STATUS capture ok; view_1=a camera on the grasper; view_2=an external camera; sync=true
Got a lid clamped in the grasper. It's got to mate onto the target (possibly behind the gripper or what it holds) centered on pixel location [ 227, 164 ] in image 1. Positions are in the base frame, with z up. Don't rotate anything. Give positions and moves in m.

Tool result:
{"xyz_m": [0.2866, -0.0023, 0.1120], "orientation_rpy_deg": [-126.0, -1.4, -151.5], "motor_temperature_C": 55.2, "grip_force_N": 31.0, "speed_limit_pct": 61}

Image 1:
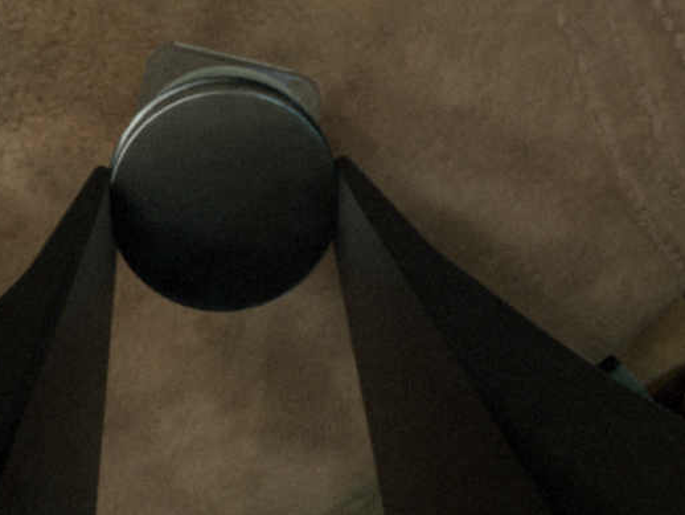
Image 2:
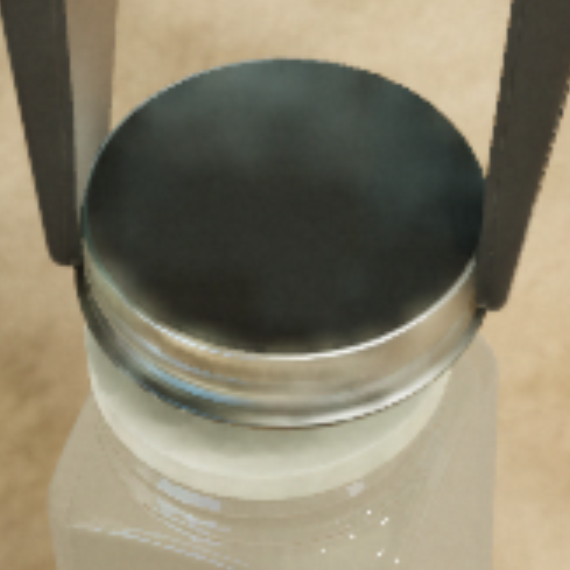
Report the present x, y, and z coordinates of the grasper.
[0.2866, -0.0023, 0.1120]

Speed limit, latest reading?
61%

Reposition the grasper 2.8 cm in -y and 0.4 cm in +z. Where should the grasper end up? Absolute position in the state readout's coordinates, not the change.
[0.2866, -0.0303, 0.1160]
